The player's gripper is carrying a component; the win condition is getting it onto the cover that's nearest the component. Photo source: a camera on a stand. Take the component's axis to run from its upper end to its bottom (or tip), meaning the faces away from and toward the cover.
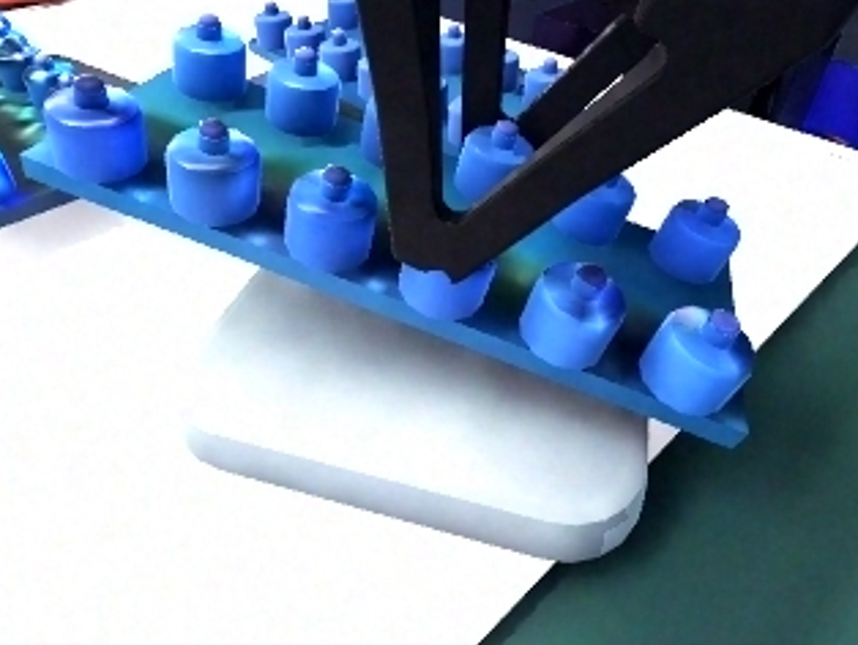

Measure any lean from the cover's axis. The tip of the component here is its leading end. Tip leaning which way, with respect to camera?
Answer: Away from the camera.

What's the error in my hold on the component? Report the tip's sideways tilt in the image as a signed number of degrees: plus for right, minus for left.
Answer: -12°

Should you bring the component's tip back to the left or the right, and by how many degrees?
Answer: The right, 12°

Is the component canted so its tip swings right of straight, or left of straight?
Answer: Left

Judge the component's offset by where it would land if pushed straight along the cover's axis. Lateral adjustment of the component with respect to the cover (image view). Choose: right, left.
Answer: Right

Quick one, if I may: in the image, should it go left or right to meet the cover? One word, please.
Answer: right
